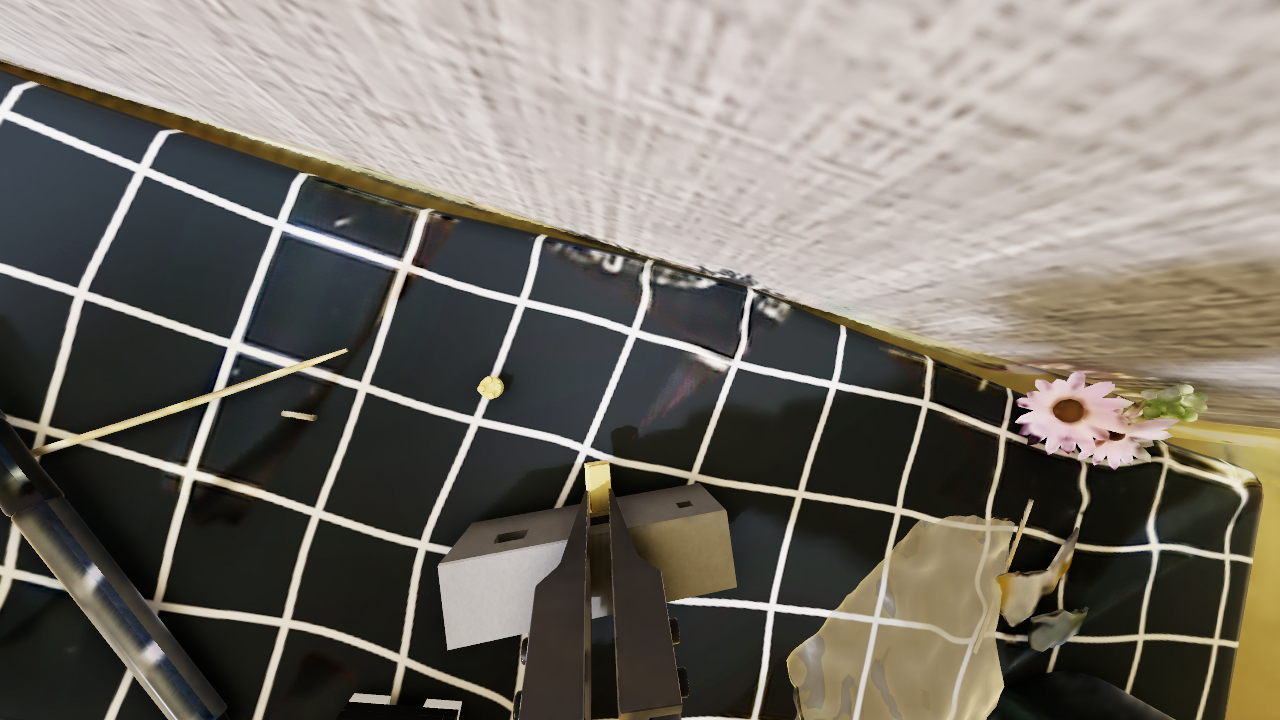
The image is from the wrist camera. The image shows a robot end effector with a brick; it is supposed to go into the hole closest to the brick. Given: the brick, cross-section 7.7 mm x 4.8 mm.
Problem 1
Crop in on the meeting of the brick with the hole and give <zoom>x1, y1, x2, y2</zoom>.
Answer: <zoom>540, 450, 640, 550</zoom>
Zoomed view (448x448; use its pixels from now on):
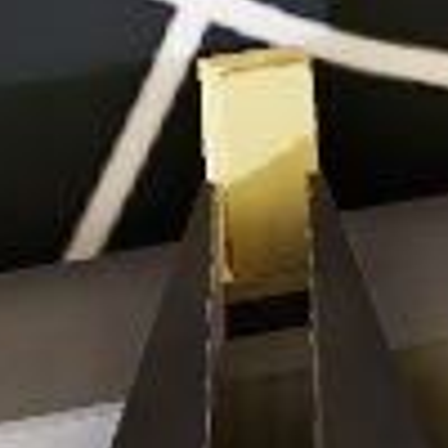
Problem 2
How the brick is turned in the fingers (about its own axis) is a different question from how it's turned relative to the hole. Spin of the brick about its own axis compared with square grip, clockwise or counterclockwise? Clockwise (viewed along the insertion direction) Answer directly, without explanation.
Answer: Counterclockwise
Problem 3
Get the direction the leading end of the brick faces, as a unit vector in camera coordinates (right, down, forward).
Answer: [0.07, 1.00, -0.05]
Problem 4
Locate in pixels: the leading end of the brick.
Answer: [270, 268]
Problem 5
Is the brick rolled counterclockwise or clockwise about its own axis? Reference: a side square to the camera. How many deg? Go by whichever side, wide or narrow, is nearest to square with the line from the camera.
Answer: 14° counterclockwise
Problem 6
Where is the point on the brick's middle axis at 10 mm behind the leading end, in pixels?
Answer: [261, 132]
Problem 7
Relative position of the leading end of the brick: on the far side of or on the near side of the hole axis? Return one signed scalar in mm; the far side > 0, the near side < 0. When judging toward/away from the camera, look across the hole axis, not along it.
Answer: 4
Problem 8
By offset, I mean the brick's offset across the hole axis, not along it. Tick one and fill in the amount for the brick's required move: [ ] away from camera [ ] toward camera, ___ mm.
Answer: Toward camera, 4 mm
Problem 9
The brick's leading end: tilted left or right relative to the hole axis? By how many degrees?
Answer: 4° left
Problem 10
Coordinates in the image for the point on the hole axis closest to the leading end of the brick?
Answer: [267, 289]
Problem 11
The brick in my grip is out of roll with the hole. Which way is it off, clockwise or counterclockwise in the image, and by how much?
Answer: Counterclockwise, by 14°.
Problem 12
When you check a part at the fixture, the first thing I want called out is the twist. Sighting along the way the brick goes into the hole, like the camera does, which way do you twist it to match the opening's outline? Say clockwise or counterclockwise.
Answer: clockwise
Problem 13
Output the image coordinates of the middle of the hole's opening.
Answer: [270, 313]
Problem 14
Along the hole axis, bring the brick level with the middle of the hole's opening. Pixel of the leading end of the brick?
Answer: [273, 291]
